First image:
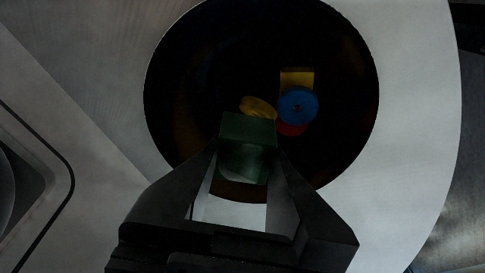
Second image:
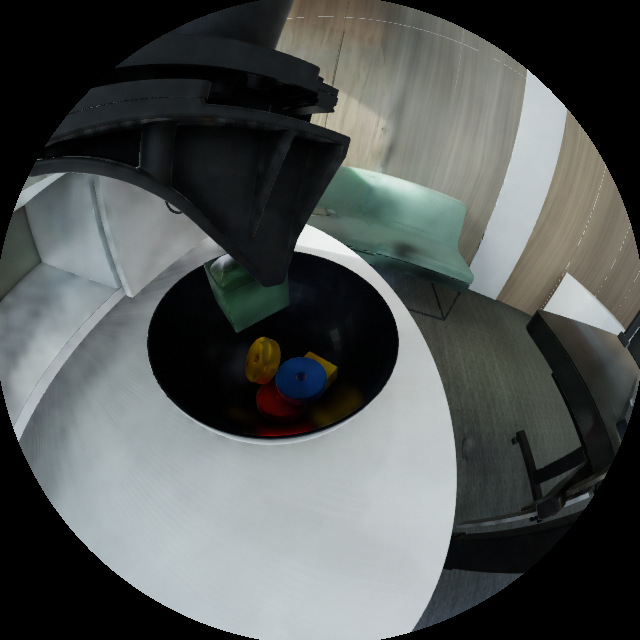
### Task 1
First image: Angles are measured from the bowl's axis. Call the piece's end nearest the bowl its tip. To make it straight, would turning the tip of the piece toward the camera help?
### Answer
No
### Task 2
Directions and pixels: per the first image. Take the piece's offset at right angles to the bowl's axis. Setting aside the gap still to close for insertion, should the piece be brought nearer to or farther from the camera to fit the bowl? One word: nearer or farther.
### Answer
nearer
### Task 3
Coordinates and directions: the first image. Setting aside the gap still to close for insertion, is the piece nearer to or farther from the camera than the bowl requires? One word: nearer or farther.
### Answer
farther
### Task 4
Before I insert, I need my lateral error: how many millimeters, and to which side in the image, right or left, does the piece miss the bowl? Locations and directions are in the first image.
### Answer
9.8 mm, left
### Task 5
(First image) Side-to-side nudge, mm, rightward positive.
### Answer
9.8 mm
